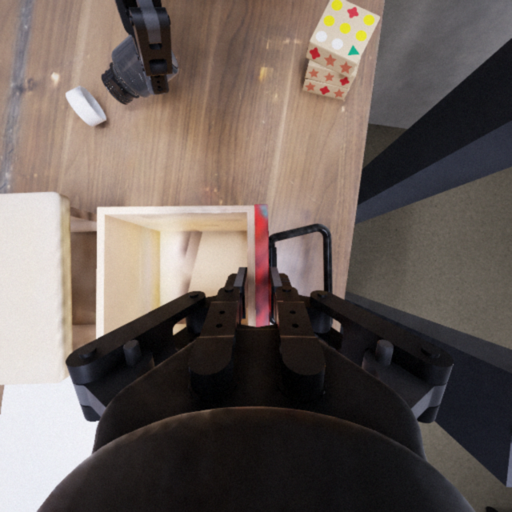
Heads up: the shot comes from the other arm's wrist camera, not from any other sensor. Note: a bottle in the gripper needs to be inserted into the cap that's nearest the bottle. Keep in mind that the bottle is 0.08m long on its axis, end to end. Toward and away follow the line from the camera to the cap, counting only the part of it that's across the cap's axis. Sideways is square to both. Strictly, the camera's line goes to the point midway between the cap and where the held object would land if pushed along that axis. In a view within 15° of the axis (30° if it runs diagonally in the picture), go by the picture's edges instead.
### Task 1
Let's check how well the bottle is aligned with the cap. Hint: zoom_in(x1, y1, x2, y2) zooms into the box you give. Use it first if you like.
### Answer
zoom_in(70, 30, 180, 140)
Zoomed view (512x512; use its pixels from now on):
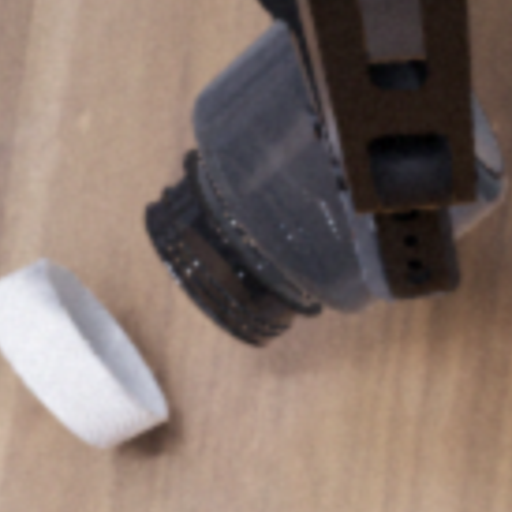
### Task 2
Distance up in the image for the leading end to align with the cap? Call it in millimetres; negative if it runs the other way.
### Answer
-2
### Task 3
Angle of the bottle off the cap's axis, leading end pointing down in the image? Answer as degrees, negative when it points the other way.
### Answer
9.3
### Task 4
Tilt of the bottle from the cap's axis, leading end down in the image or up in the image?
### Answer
Down
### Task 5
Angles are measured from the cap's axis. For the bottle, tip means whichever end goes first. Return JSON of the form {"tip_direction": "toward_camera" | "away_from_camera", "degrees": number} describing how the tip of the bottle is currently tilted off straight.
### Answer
{"tip_direction": "away_from_camera", "degrees": 15.7}
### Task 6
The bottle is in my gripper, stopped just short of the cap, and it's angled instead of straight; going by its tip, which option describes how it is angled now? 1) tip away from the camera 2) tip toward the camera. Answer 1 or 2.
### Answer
1
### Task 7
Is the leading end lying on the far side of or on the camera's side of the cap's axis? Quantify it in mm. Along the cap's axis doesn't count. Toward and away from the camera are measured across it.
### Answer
Hard to tell from this view: probably between 15 mm to the camera's side and 0 mm. A closer look or another angle would help.
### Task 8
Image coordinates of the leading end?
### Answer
(208, 279)
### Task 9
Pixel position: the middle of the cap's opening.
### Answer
(109, 342)
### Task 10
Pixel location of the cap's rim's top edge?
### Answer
(50, 263)
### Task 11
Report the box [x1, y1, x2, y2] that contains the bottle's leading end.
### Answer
[141, 205, 268, 348]
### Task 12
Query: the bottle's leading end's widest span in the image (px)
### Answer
184
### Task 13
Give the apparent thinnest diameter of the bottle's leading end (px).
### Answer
56
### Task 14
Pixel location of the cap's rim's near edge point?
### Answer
(92, 351)
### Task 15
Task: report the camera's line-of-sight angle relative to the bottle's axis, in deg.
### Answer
64.0
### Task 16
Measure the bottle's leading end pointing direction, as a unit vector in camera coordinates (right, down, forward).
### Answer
[-0.89, 0.35, 0.31]
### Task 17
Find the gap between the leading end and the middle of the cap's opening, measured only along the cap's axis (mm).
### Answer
32
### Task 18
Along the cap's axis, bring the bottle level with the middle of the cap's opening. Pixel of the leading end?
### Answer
(98, 334)
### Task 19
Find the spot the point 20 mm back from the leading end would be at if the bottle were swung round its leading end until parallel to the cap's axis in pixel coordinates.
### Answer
(278, 244)
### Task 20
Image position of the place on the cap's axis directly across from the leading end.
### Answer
(218, 288)
